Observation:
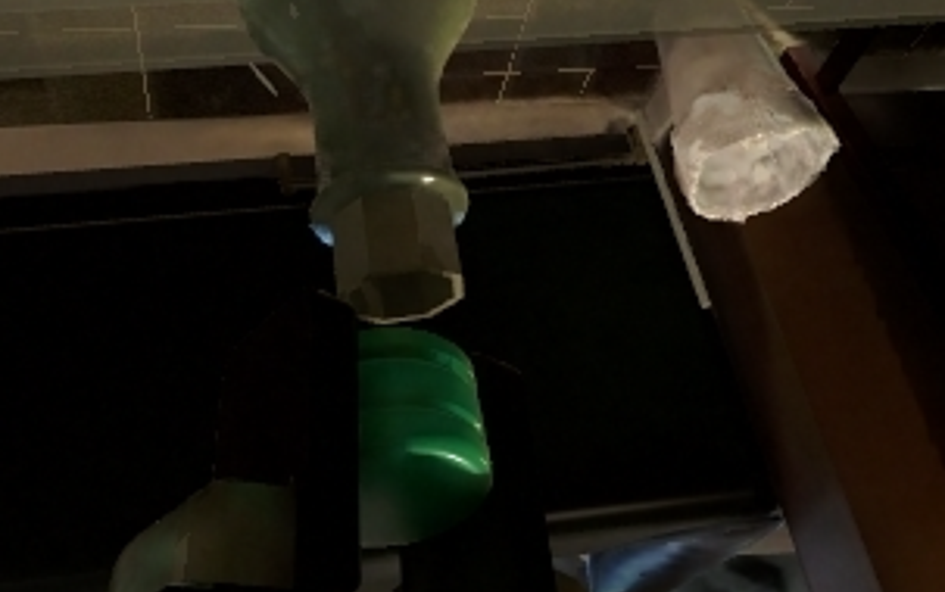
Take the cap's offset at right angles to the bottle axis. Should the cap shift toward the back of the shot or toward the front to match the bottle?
Toward the back
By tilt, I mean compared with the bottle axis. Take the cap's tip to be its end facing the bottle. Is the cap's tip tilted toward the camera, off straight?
No.
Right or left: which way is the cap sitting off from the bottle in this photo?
left
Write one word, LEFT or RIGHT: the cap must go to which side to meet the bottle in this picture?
RIGHT
